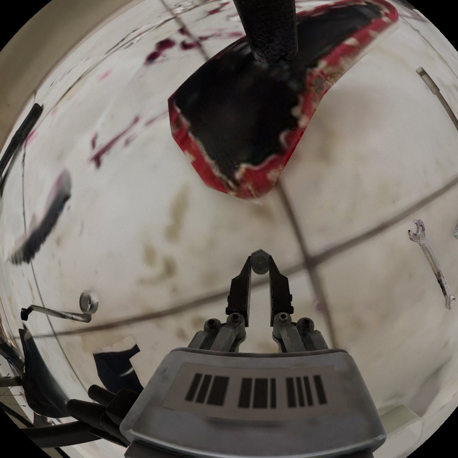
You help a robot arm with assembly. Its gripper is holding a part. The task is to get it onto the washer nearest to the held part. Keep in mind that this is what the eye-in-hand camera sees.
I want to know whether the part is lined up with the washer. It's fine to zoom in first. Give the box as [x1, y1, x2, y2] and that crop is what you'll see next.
[200, 200, 300, 300]
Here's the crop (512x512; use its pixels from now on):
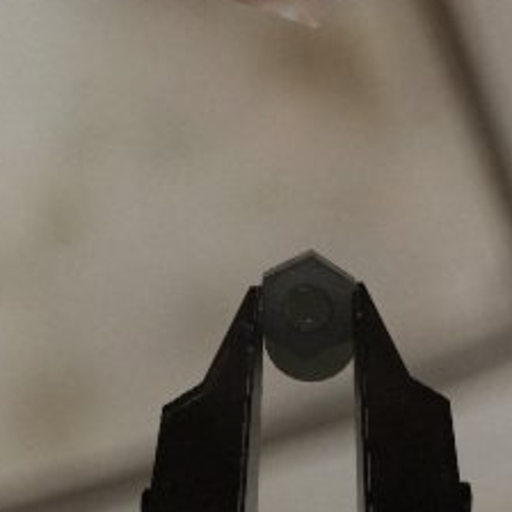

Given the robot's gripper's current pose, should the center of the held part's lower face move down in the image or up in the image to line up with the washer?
Down

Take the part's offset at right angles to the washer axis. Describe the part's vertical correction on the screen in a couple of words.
Move it down
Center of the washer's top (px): (311, 336)
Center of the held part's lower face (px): (307, 299)
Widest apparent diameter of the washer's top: 96 px
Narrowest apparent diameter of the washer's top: 93 px
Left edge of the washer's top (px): (263, 335)
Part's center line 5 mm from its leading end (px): (307, 306)
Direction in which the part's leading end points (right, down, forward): [0.16, -0.06, 0.99]
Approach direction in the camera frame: [0.19, 0.01, 0.98]
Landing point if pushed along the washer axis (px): (307, 298)
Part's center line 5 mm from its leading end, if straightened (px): (306, 304)
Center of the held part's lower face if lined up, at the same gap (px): (310, 337)
